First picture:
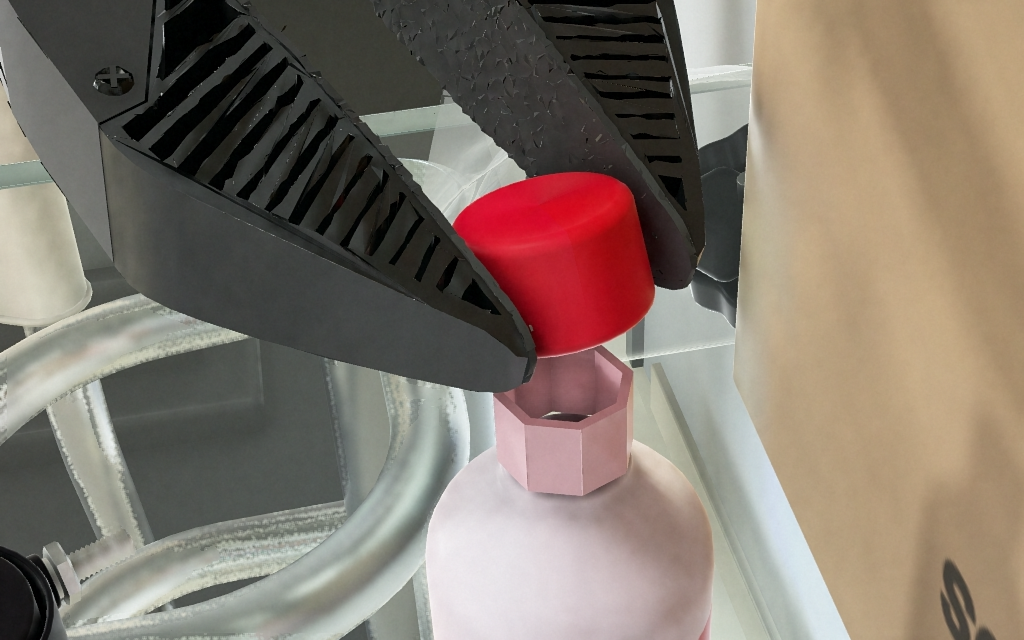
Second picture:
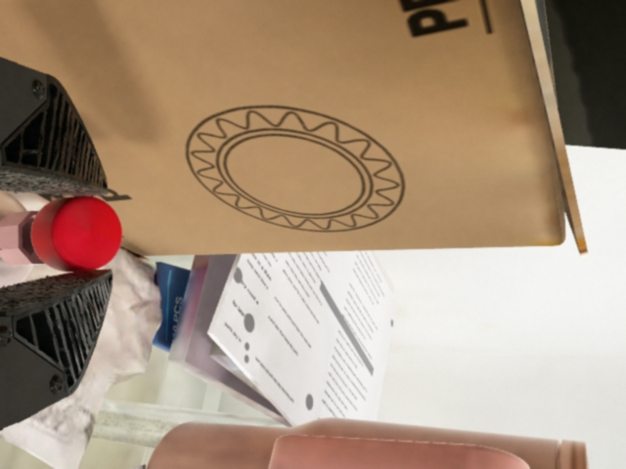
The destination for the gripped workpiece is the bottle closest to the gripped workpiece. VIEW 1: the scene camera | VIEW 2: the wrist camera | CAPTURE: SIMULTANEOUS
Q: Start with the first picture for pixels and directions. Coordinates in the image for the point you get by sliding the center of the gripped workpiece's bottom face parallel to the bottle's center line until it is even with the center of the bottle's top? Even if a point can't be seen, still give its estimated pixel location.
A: (566, 383)
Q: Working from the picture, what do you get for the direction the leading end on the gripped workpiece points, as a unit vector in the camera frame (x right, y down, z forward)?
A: [0.22, 0.88, 0.42]
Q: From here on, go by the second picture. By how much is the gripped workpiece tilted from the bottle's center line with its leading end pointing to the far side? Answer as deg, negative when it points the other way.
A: +16
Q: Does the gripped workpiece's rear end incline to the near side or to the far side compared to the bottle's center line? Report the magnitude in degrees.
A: near side, 16 deg
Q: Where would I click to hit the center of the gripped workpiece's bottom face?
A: (66, 235)
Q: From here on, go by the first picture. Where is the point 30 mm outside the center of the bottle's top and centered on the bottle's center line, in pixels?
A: (557, 191)
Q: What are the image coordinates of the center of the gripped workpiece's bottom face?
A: (564, 316)
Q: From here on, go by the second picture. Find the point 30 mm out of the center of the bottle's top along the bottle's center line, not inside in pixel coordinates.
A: (109, 232)
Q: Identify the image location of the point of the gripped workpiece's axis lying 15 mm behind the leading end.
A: (89, 232)
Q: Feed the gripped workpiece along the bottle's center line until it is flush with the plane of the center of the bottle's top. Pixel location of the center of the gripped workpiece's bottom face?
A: (42, 236)
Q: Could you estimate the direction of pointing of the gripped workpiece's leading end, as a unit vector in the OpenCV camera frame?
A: [-0.75, 0.04, 0.66]
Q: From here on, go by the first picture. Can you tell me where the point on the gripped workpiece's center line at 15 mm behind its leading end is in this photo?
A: (539, 209)
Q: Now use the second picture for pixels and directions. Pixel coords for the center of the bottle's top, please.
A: (41, 237)
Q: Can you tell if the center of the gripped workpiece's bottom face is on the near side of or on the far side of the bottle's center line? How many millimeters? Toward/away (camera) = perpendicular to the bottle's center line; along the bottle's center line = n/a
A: far side, 0.3 mm
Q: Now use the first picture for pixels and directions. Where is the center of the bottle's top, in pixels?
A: (564, 382)
